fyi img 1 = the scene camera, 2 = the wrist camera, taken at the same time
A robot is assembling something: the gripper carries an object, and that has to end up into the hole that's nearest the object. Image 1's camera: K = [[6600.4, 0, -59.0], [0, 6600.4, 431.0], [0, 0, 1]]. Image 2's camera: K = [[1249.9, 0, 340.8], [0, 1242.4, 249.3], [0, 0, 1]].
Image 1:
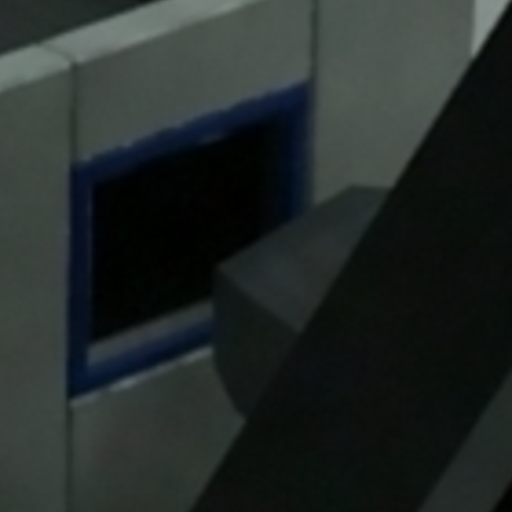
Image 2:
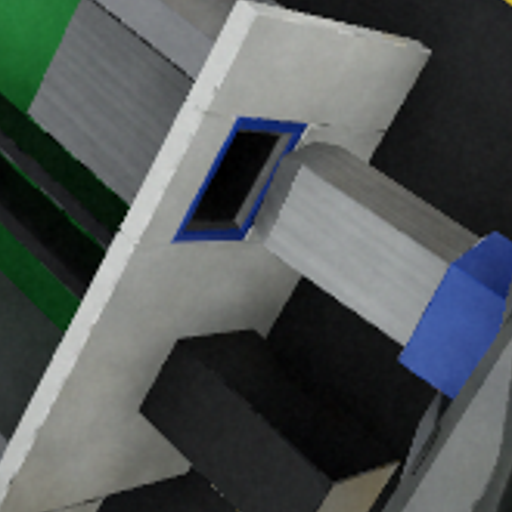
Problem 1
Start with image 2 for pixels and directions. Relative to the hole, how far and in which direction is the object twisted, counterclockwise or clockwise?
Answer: It's twisted 11.8° counterclockwise.
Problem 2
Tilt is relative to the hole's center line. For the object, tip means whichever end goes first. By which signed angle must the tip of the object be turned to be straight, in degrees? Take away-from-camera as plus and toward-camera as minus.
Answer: +9.7°
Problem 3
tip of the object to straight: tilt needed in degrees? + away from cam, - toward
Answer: +9.7°
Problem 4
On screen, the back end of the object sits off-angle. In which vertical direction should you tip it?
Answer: Down
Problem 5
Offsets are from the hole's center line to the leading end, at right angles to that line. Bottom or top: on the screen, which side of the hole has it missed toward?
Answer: top
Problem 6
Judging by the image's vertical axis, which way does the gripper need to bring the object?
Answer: Down
